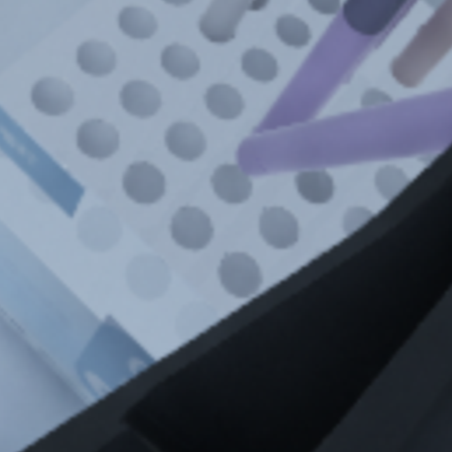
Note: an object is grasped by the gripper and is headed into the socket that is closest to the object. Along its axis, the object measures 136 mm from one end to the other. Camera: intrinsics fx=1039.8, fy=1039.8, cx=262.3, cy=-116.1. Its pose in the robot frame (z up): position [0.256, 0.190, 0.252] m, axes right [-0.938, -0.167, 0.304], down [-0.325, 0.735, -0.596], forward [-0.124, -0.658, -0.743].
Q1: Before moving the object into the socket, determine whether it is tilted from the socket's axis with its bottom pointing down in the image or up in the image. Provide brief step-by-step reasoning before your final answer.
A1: Bottom at (253, 156)
50 mm back along its center line: (358, 136)
If it were straight, that would be at (340, 38)
The difference has a component of 87.6 px down in the image
At about 5.41 px/mm, that's 87.6 / 5.41 = 16.2 mm
Its rear end leans asin(16.2 / 50) = 19° that way, so its bottom points up in the image
So: Up

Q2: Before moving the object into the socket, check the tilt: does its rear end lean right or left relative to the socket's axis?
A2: Right

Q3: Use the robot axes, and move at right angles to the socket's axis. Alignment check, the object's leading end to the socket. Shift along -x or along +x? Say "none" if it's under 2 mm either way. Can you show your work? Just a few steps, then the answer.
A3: Move right ≈ -0.1 mm, along [-0.98, -0.18, 0.00]
Move down in the image ≈ -0.3 mm, along [-0.18, 0.98, 0.00]
x: -0.1 × -0.98 + -0.3 × -0.18 = 0.2 mm
So: none

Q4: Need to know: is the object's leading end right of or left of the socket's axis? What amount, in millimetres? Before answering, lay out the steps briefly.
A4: Bottom at (253, 156), socket at (232, 182)
Gap along the axis ≈ 14.8 mm
Pushed straight in, it lands at (233, 183)
Its miss has a component of 0.6 px right
Scale that way ≈ 4.46 px/mm
Offset = 0.6 / 4.46 = 0.1 mm
So: 0.1 mm right

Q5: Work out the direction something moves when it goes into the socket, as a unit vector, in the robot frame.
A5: [0.00, 0.00, -1.00]

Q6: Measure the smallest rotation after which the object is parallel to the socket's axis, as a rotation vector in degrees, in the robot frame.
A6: [18, 7, 0]
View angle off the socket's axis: 28 degrees
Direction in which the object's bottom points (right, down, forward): [-0.35, 0.30, 0.89]
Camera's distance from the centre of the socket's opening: 23.5 cm
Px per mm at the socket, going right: 4.5
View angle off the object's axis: 20 degrees
